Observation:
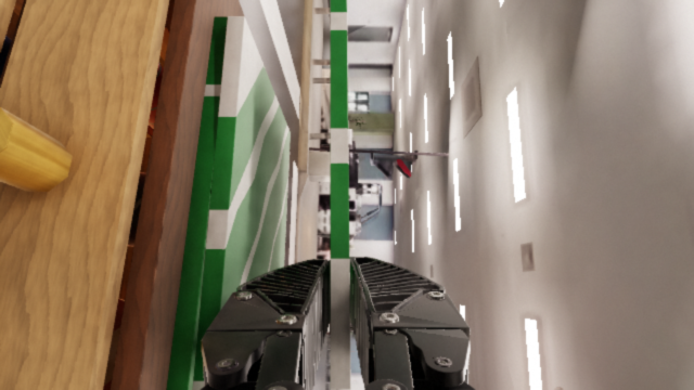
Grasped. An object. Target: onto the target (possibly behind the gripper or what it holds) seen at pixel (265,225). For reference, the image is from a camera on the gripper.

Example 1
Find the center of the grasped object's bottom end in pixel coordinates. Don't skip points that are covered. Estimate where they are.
(334, 202)
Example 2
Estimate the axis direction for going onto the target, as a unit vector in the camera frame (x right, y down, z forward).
[-1.00, -0.01, 0.02]
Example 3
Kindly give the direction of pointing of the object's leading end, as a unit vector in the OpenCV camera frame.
[-1.00, 0.01, 0.00]
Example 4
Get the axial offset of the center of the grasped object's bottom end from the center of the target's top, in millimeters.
34 mm
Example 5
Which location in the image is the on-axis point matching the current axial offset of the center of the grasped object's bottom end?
(333, 225)
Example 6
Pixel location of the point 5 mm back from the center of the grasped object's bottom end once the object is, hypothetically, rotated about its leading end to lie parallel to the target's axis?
(344, 202)
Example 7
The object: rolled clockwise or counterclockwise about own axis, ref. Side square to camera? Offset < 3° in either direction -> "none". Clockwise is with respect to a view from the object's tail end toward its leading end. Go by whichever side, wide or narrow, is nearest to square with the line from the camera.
Clockwise
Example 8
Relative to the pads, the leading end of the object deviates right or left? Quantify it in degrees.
Left, 90°
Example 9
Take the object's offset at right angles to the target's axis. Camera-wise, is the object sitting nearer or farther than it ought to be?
farther
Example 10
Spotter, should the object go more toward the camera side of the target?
Yes
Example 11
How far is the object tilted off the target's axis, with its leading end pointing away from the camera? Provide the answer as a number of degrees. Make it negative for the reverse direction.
-1
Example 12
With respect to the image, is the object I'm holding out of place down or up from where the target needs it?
up
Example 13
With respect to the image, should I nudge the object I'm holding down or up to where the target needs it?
down
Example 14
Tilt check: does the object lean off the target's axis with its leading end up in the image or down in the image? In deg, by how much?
Down, 1°
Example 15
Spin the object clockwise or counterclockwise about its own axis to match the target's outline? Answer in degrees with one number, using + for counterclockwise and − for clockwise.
-2
